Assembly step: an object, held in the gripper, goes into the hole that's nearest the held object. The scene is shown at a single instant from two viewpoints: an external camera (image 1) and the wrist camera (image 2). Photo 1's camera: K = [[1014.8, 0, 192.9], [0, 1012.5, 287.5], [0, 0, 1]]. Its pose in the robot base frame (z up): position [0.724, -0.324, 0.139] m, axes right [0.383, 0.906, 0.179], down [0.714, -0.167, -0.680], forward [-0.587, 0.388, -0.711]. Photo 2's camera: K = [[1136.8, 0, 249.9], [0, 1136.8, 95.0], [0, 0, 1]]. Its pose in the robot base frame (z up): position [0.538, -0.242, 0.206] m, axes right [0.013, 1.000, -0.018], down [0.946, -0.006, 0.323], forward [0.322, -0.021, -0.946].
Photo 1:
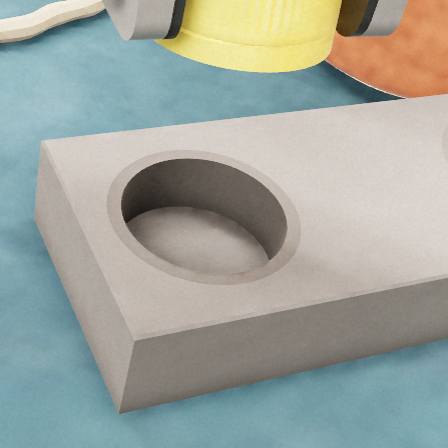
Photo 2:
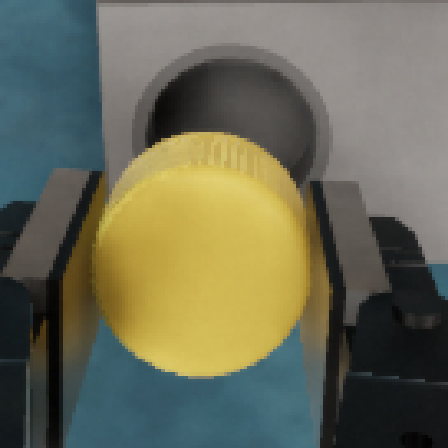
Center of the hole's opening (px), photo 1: [205, 213]
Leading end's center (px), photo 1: [236, 30]
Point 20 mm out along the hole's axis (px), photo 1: [227, 124]
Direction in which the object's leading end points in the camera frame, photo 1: [-0.14, 0.80, 0.59]
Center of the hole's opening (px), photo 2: [231, 140]
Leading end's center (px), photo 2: [205, 231]
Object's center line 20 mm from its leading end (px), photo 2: [200, 274]
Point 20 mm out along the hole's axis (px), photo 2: [227, 185]
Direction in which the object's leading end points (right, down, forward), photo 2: [-0.01, -0.15, 0.99]
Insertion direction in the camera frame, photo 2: [0.02, -0.32, 0.95]
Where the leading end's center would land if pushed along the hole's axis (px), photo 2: [217, 137]
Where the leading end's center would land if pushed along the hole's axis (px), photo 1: [191, 213]
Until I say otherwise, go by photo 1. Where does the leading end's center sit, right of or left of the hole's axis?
Left
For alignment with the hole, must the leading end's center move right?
Yes
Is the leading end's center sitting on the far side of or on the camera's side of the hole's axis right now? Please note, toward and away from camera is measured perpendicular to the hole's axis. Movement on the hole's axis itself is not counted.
Camera's side
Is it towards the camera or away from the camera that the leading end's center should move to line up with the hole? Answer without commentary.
Away
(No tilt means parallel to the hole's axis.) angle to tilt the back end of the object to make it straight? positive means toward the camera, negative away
+9°
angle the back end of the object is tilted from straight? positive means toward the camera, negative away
-9°
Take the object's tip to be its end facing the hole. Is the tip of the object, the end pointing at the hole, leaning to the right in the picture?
Yes
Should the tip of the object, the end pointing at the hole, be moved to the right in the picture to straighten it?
No
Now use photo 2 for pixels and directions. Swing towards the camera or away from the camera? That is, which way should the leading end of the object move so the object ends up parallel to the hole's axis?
Towards
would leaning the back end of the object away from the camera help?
yes
